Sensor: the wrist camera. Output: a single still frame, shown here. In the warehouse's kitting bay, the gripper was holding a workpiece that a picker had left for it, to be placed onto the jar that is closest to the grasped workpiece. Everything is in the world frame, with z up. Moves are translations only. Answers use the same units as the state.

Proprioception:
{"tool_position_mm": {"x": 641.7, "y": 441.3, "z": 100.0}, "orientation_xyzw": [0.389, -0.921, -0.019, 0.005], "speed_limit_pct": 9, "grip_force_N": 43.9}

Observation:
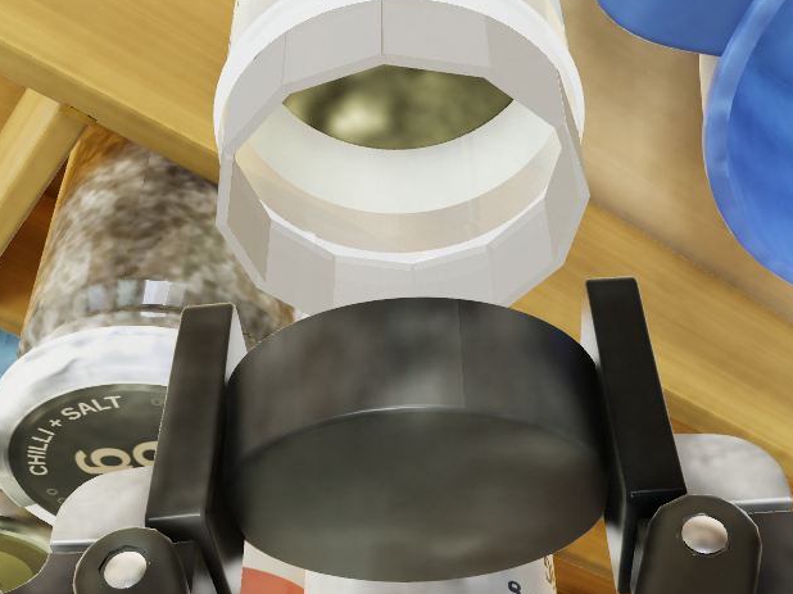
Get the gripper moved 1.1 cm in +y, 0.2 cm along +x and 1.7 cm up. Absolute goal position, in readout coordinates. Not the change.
{"x": 643.7, "y": 452.3, "z": 117.0}
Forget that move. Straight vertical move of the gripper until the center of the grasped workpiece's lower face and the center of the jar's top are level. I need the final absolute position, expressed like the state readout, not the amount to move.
{"x": 641.7, "y": 441.3, "z": 93.6}
